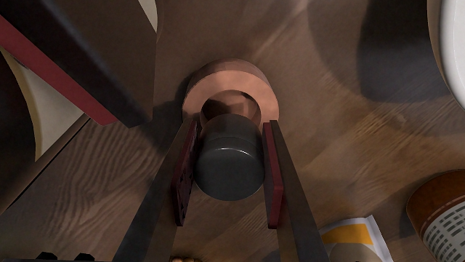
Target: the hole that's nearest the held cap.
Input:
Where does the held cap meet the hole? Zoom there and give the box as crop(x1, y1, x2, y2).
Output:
crop(150, 90, 280, 220)
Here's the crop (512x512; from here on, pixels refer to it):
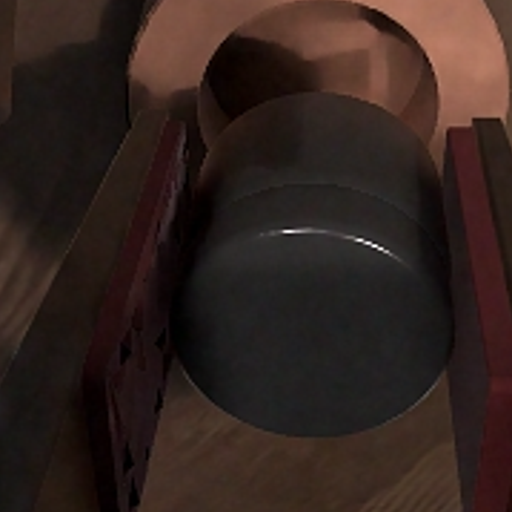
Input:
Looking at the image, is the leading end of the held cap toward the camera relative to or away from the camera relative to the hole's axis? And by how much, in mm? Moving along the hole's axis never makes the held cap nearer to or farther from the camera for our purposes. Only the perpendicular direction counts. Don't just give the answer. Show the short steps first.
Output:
Leading end at (319, 201), hole at (319, 111)
Gap along the axis ≈ 15.8 mm
Pushed straight in, it lands at (314, 137)
Its miss has a component of 25.7 px away from the camera
Scale that way ≈ 6.17 px/mm
Offset = 25.7 / 6.17 = 4.2 mm
Final answer: away, 4.2 mm
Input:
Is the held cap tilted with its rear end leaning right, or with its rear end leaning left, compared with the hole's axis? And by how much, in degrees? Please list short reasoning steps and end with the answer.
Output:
Leading end at (319, 201)
20 mm back along its center line: (313, 301)
If it were straight, that would be at (327, 304)
The difference has a component of 13.9 px left
At about 9.06 px/mm, that's 13.9 / 9.06 = 1.5 mm
Its rear end leans asin(1.5 / 20) = 4° that way, so its leading end points right
Final answer: left, 4 degrees
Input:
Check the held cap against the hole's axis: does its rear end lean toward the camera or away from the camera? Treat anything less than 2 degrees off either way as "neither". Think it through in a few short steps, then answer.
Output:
If it were straight, the held cap would be seen about 35° from end-on
It's seen about 34° from end-on
Its rear end leans 35 - 34 = 1° toward the camera, so its leading end points away from the camera
Final answer: neither
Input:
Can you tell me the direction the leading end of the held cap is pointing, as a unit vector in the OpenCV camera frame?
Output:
[0.03, -0.52, 0.86]
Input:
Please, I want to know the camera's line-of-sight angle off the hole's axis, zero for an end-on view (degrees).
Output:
29 degrees
